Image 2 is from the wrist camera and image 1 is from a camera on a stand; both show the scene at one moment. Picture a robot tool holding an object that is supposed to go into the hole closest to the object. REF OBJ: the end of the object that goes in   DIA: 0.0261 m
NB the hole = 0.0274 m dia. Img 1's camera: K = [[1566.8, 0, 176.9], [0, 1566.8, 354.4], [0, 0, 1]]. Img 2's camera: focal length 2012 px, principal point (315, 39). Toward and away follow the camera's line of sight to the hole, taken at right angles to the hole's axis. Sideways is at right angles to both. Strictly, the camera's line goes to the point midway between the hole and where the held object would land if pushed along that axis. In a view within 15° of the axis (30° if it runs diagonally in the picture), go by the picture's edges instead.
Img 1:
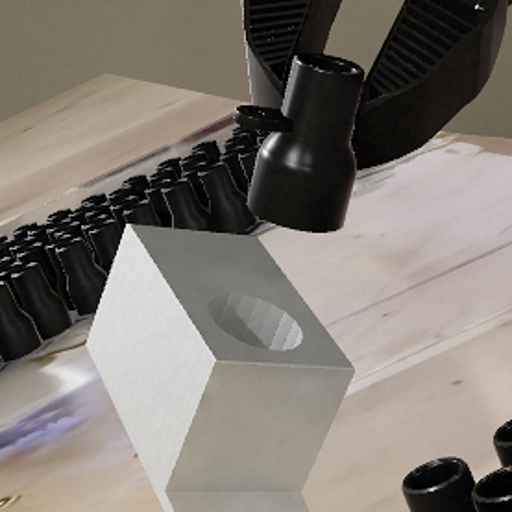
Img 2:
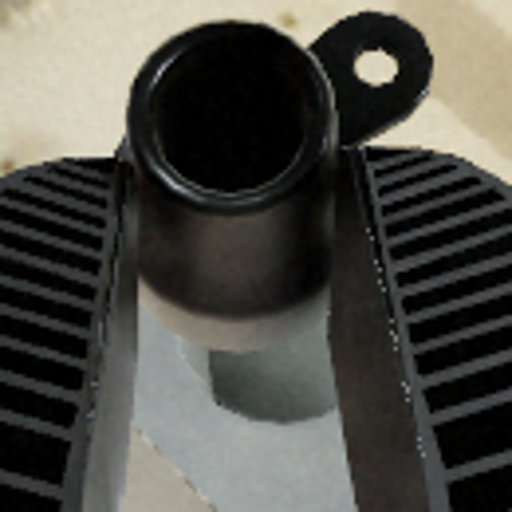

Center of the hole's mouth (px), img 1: (255, 321)
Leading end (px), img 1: (295, 213)
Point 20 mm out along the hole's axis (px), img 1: (279, 260)
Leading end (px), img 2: (240, 229)
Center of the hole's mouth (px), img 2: (284, 311)
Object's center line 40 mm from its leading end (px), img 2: (230, 117)
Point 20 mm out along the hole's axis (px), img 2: (256, 265)
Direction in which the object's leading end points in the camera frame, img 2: [-0.01, 0.34, 0.94]
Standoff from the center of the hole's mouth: 34.2 mm
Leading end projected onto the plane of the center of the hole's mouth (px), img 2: (290, 312)
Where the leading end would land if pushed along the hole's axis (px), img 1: (253, 320)
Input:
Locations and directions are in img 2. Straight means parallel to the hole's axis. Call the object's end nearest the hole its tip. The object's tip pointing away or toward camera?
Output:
away
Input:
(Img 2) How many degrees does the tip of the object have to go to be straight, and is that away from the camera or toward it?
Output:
7.4°, toward the camera
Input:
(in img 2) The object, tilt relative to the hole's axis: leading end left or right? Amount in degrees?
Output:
Left, 6.2 degrees
